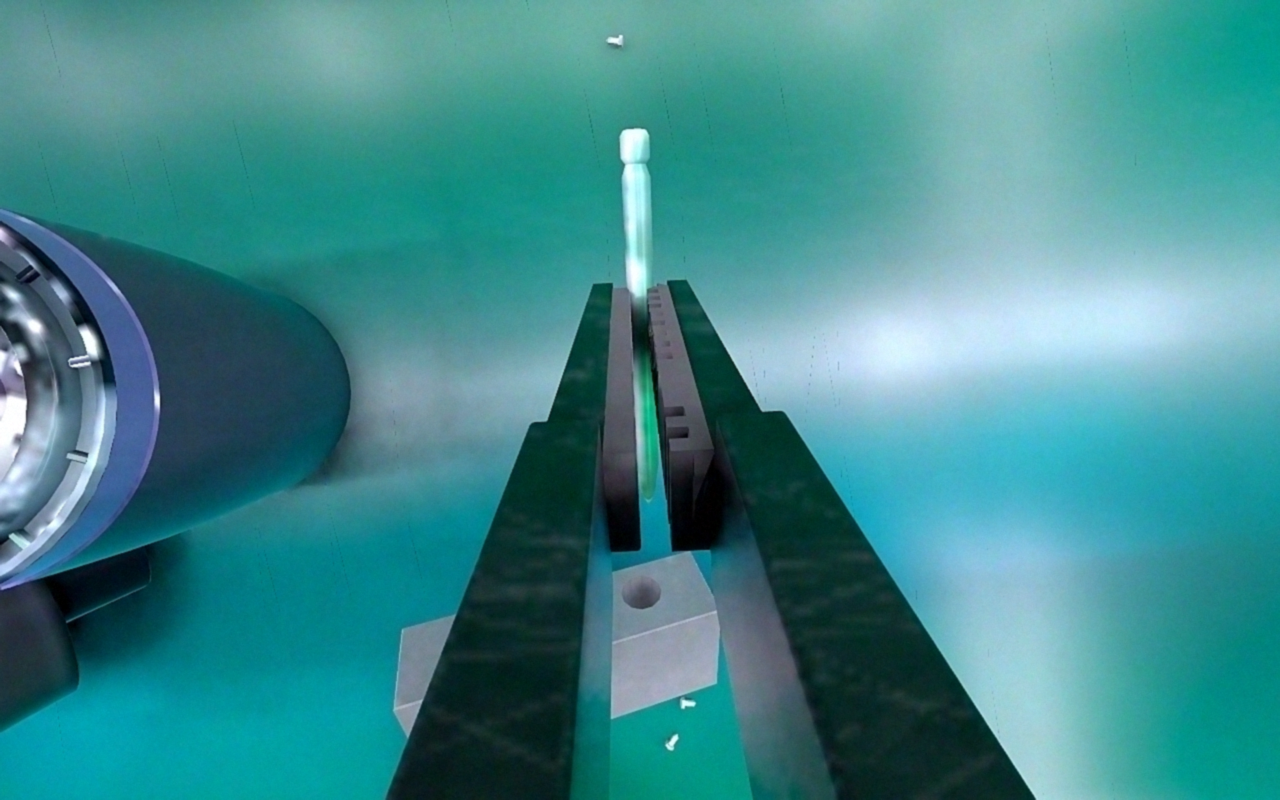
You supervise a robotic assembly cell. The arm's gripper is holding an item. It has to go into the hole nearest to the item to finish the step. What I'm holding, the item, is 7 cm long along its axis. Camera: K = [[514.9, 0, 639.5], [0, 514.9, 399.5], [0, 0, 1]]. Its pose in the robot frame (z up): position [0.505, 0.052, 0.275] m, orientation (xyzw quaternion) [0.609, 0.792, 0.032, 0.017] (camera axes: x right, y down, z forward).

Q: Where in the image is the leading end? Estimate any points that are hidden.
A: (648, 504)

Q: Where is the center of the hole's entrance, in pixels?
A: (641, 592)

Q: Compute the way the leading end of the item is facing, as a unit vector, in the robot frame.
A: [0.91, 0.29, -0.28]

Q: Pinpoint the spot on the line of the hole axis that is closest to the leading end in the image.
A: (635, 503)

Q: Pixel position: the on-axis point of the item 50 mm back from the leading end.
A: (638, 257)

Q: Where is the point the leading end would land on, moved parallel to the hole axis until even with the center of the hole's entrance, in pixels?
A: (652, 593)

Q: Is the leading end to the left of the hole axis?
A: no

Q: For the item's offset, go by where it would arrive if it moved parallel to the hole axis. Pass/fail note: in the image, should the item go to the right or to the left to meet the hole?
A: To the left

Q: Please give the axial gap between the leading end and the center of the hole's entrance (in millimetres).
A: 28 mm

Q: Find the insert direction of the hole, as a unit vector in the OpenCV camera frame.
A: [0.04, 0.86, 0.52]

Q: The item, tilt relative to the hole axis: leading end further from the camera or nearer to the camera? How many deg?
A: nearer, 10°

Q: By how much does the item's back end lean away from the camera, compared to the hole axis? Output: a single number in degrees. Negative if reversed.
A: 10

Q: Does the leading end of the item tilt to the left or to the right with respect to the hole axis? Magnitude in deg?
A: 0°

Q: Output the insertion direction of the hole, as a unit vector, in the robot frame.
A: [0.85, 0.28, -0.45]

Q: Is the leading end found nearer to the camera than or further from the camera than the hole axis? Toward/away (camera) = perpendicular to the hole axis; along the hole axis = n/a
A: nearer

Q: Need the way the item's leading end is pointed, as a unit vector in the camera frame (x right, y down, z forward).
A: [0.04, 0.94, 0.35]
